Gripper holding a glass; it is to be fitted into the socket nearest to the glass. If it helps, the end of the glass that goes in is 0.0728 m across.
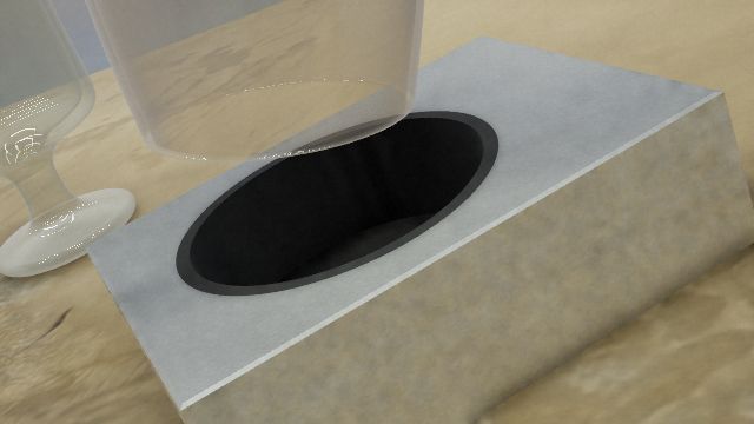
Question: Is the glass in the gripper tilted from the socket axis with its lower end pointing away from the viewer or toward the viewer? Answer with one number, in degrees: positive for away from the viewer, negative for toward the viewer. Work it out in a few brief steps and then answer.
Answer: If it were straight, the glass would be seen about 72° from end-on
It's seen about 75° from end-on
Its top leans 75 - 72 = 3° away from the viewer, so its lower end points toward the viewer
So: -3
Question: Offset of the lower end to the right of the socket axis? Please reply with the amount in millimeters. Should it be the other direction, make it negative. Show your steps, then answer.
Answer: Lower end at (280, 118), socket at (334, 194)
Gap along the axis ≈ 21.8 mm
Pushed straight in, it lands at (316, 199)
Its miss has a component of 18.1 px to the left
Scale that way ≈ 4.24 px/mm
Offset = 18.1 / 4.24 = 4.3 mm
So: -4.3
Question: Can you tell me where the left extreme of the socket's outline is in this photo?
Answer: (189, 257)
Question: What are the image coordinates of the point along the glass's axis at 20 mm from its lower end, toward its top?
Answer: (266, 31)
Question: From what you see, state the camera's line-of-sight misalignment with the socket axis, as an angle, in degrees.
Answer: 68 deg
